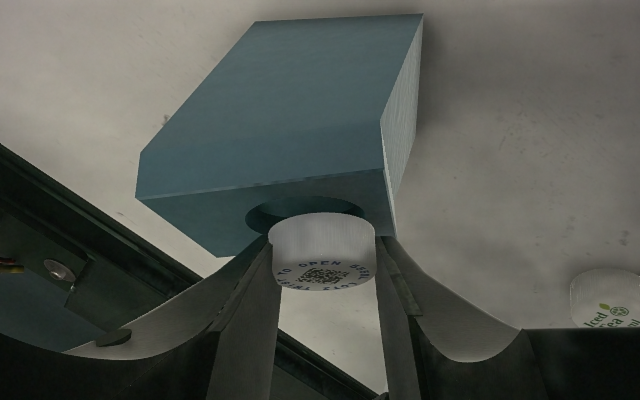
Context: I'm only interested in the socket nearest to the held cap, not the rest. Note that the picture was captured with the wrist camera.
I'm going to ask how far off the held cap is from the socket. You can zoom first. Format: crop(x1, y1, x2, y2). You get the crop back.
crop(140, 70, 440, 370)
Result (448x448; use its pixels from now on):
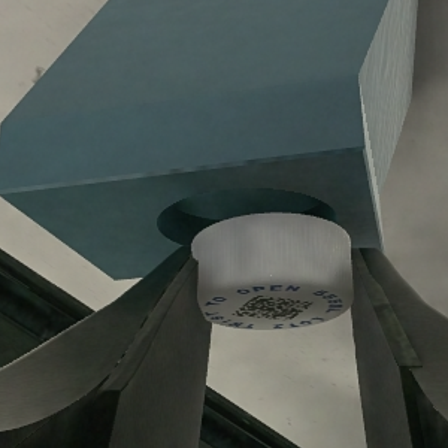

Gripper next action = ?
Tilt the held cap's tail end 3 degrees away from the camera, pivoting on its leading end. Shift the held cap 0.0044 m left. Then slide it straight in.
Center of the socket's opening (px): (247, 224)
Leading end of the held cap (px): (270, 245)
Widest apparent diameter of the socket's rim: 180 px
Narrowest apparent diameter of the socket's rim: 65 px
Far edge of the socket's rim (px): (249, 253)
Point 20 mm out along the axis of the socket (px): (249, 326)
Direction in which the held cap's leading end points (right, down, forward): [-0.03, -0.90, 0.44]
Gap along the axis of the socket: 0.0047 m
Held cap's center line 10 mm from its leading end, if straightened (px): (272, 296)
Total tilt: 3 degrees
